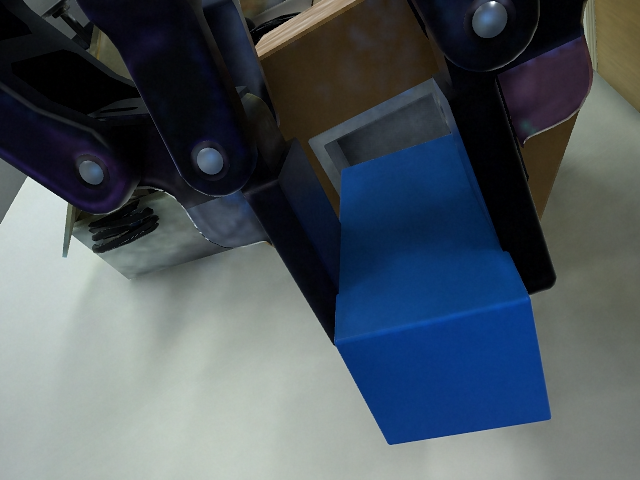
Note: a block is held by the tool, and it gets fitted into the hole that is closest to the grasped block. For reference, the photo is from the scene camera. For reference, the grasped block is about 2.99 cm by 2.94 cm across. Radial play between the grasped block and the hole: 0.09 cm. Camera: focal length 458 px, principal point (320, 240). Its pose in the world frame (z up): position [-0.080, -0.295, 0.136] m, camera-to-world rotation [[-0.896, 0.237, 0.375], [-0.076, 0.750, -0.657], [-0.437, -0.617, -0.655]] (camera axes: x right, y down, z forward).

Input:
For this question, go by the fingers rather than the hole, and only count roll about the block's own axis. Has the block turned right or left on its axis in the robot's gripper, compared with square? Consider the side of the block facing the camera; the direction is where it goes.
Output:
right
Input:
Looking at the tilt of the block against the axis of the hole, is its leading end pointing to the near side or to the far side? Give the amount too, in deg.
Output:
1 degree to the near side
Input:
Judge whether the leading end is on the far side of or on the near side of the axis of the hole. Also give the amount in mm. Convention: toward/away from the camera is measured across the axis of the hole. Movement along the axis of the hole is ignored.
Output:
6.3 mm to the far side
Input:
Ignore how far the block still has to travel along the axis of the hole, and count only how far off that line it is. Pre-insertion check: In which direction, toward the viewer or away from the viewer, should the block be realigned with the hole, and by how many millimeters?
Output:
Toward the viewer, 6.3 mm
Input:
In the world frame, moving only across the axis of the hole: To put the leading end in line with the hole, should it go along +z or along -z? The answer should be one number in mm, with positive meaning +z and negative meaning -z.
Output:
6.2
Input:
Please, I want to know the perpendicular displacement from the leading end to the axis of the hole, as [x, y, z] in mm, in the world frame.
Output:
[0.1, -1.3, 6.2]
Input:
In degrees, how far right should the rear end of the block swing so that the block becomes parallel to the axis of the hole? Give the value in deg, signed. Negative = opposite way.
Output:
1
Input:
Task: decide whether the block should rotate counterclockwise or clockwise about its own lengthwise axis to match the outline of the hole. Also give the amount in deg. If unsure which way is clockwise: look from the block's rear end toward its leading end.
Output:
7 degrees counterclockwise
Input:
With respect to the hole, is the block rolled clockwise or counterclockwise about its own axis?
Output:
clockwise
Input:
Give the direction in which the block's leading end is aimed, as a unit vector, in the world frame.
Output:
[0.12, -0.97, -0.20]
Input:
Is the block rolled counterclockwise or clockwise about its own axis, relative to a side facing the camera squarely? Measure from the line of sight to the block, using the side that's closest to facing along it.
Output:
counterclockwise
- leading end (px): (410, 199)
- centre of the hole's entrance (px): (400, 168)
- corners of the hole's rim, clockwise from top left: (323, 145), (433, 91), (473, 191), (372, 233)
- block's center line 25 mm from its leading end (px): (422, 255)
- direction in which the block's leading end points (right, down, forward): [0.06, -0.58, 0.81]
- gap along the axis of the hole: 6.7 mm
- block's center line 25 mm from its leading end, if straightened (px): (424, 253)
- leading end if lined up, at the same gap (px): (402, 180)
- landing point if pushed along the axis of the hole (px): (407, 187)
